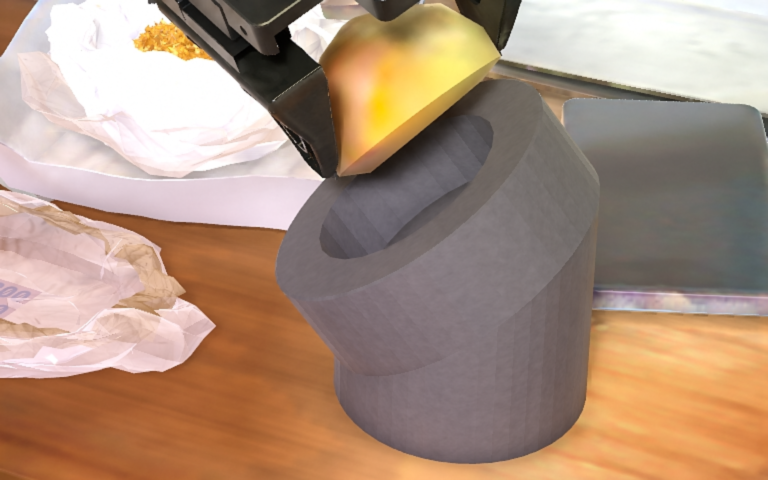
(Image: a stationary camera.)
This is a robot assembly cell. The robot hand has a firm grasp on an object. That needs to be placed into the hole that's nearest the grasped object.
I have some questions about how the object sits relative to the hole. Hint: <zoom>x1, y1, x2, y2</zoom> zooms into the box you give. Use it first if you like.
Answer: <zoom>190, 0, 630, 440</zoom>
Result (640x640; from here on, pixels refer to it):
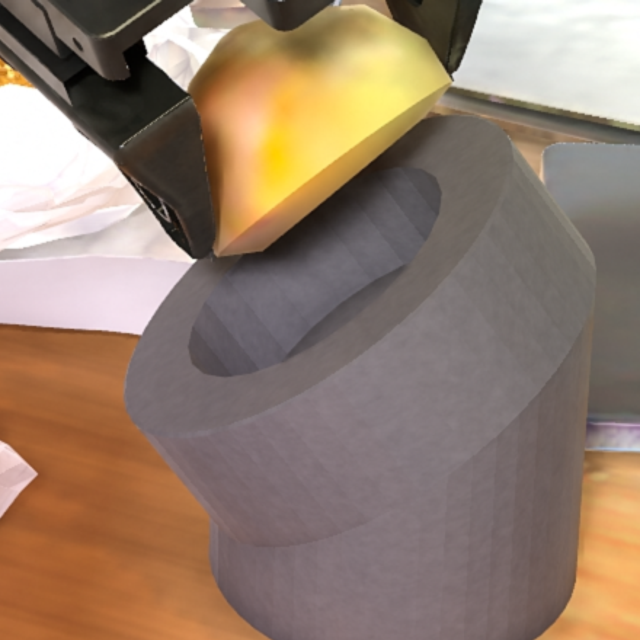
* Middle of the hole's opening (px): (313, 270)
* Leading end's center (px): (347, 183)
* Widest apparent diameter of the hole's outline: 307 px
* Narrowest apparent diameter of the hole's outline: 121 px
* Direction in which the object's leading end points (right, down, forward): [0.63, 0.78, 0.00]
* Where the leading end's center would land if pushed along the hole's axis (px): (374, 219)
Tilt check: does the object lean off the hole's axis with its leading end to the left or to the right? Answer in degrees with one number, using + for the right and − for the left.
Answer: +1
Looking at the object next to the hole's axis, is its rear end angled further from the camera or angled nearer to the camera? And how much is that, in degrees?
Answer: 23° further
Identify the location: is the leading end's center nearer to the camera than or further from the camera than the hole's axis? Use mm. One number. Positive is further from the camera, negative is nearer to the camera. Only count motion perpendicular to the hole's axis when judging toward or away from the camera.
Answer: +1.7
